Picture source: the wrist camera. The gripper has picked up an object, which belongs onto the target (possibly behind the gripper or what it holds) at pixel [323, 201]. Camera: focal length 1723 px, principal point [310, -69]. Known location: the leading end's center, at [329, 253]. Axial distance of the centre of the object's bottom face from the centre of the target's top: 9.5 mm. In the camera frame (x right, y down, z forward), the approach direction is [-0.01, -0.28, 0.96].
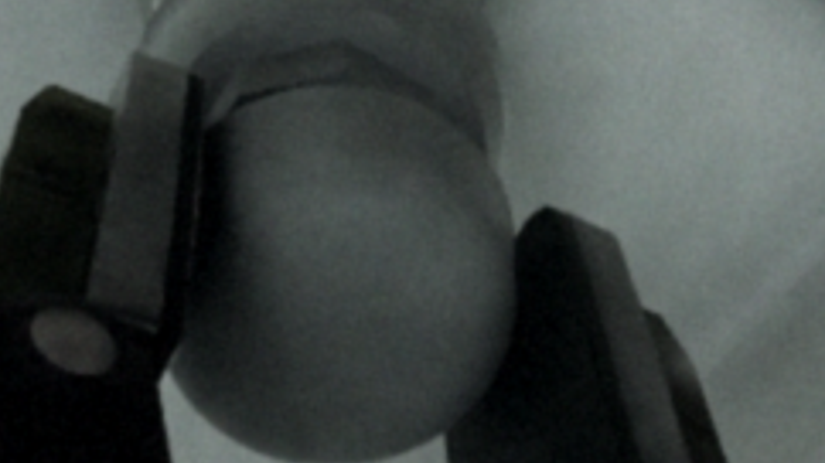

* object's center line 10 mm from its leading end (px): [336, 319]
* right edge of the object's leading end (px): [514, 241]
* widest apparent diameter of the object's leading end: 370 px
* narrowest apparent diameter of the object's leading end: 320 px
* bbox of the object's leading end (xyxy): [144, 85, 513, 408]
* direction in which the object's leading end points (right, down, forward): [-0.04, -0.35, 0.94]
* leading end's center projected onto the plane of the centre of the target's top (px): [327, 203]
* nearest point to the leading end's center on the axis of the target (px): [325, 250]
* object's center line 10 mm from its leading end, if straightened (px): [332, 311]
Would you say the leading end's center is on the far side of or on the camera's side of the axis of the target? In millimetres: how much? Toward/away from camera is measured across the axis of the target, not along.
0 mm
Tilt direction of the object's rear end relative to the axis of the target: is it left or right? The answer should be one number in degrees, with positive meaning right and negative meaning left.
1
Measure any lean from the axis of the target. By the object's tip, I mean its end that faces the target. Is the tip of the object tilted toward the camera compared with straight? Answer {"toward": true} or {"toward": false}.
{"toward": true}
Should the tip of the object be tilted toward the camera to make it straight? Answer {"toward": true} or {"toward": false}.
{"toward": false}
